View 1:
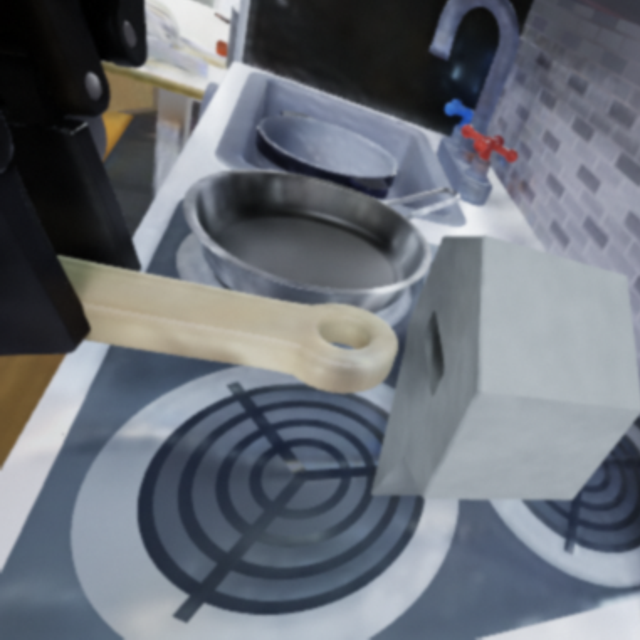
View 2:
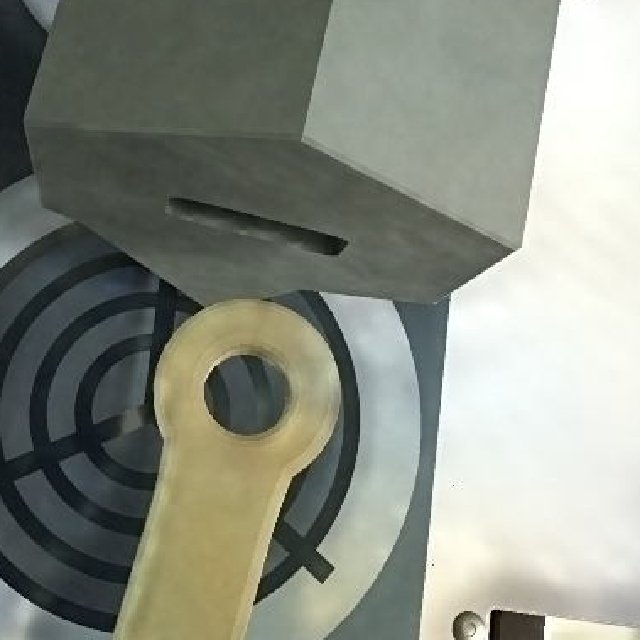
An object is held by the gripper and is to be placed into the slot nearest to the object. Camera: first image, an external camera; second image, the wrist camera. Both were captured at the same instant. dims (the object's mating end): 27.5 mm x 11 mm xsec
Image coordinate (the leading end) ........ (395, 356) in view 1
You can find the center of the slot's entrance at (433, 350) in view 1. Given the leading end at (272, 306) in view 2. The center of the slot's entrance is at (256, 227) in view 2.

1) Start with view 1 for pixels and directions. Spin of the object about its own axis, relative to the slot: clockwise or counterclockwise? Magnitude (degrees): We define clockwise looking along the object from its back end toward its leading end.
Counterclockwise, 3.8 degrees

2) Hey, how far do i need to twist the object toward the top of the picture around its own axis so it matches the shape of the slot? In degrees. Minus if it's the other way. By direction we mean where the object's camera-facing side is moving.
-3.8

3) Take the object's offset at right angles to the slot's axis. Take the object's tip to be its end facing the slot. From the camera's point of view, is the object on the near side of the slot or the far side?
The near side.

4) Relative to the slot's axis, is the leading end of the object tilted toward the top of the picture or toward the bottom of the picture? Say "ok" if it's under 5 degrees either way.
ok

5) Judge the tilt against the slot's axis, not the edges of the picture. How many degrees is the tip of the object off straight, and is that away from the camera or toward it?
3.7°, toward the camera

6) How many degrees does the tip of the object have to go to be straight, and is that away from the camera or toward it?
3.7°, away from the camera

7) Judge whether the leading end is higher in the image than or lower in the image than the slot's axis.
Lower

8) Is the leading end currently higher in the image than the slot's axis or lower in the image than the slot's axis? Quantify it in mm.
Lower, 3.1 mm

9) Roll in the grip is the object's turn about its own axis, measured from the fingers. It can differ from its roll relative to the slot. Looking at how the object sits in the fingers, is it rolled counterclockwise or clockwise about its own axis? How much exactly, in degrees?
Counterclockwise, 5.9 degrees
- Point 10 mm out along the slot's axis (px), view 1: (399, 345)
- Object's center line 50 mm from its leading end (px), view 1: (180, 319)
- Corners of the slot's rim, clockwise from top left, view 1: (435, 306), (445, 370), (431, 400), (423, 334)
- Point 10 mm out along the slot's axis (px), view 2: (241, 288)
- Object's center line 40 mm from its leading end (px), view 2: (195, 569)
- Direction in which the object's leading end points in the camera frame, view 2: [0.28, -0.93, 0.26]
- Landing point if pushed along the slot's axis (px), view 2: (288, 234)
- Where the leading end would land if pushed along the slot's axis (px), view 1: (435, 361)
